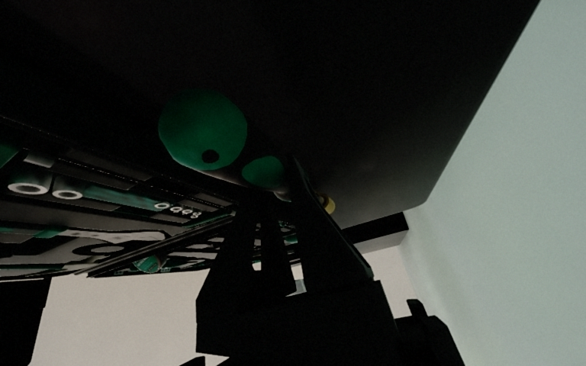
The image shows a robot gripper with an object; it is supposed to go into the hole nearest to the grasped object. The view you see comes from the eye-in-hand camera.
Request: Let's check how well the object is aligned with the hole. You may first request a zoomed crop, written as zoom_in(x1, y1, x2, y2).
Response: zoom_in(290, 150, 390, 250)
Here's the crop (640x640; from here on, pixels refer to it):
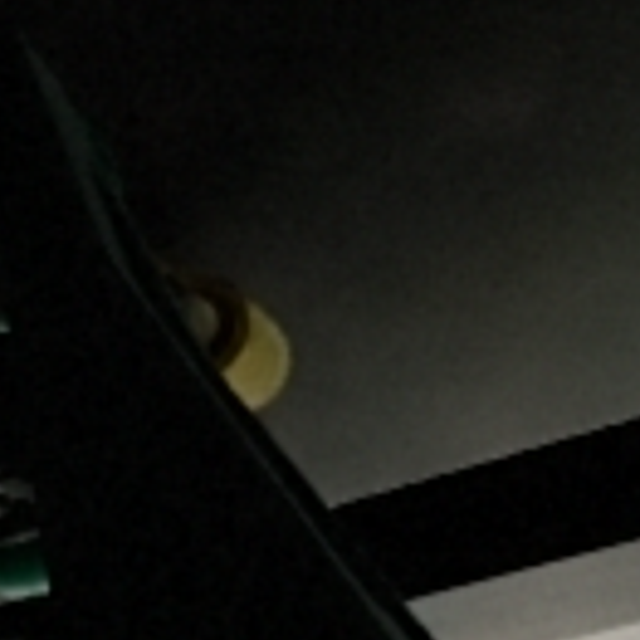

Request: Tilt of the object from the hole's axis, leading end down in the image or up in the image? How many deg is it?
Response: Can't tell exactly from this view: probably between 48.0° up and 11.0° down. I'd look again from closer, or from another side.

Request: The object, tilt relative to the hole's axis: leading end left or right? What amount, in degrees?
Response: Can't tell exactly from this view: somewhere between 40.0° left and 19.0° right. I'd look again from closer, or from another side.
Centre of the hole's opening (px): [195, 326]
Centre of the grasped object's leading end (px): [191, 323]
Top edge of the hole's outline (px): [194, 294]
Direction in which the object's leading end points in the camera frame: [0.32, 0.20, 0.93]
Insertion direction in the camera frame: [0.40, 0.30, 0.87]

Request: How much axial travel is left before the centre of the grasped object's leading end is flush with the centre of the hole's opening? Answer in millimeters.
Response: Hard to tell from this far: probably 0 to 11 mm. A closer look would settle it.
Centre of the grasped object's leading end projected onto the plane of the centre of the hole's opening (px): [201, 332]
